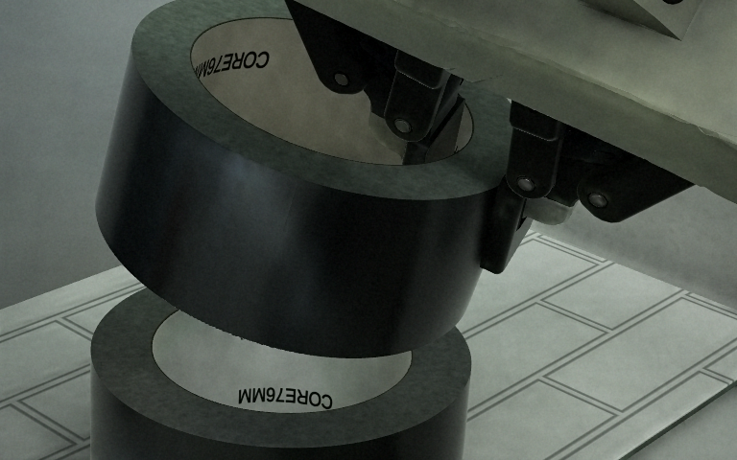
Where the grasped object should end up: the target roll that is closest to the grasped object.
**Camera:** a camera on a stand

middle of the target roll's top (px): [282, 346]
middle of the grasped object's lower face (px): [287, 239]
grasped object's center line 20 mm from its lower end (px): [305, 179]
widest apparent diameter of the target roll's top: 380 px
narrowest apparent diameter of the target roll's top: 182 px
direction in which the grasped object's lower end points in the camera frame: [-0.28, 0.83, 0.49]
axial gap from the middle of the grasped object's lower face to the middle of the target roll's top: 41 mm
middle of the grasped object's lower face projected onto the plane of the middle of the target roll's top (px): [281, 369]
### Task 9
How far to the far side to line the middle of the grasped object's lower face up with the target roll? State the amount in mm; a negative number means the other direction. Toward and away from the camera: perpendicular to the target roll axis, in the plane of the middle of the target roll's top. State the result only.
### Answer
+14
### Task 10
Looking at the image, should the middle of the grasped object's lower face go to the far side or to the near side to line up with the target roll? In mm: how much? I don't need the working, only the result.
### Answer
14 mm to the far side
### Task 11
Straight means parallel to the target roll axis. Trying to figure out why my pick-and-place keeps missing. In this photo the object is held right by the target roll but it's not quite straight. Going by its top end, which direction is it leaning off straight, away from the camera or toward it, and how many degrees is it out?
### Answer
Toward the camera, 7°
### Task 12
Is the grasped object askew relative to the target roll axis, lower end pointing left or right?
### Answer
left
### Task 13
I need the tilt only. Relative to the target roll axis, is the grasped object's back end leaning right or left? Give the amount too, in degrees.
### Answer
12° right
